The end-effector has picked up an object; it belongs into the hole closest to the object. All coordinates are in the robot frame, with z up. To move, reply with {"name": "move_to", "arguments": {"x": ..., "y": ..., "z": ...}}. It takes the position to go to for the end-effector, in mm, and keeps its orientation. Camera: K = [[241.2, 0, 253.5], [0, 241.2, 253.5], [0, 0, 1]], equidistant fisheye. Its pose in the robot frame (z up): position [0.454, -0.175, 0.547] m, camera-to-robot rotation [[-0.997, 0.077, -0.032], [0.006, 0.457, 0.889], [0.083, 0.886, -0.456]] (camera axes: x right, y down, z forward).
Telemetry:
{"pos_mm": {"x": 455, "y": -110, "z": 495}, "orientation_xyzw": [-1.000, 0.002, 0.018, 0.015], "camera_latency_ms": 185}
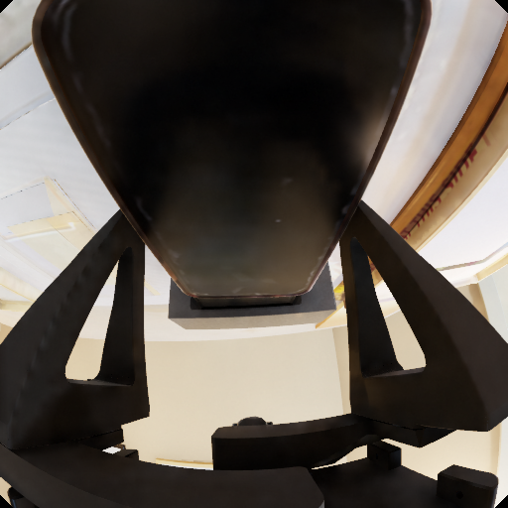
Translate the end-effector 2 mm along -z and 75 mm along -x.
{"name": "move_to", "arguments": {"x": 380, "y": -110, "z": 493}}
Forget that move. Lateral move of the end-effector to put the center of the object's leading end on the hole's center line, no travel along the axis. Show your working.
Now at {"x": 455, "y": -110, "z": 495}
Move by {"x": 2, "y": 0, "z": 0}
x: 455 + 2 = 457
y: -110 + 0 = -110
z: 495 + 0 = 495
Answer: {"name": "move_to", "arguments": {"x": 457, "y": -110, "z": 495}}
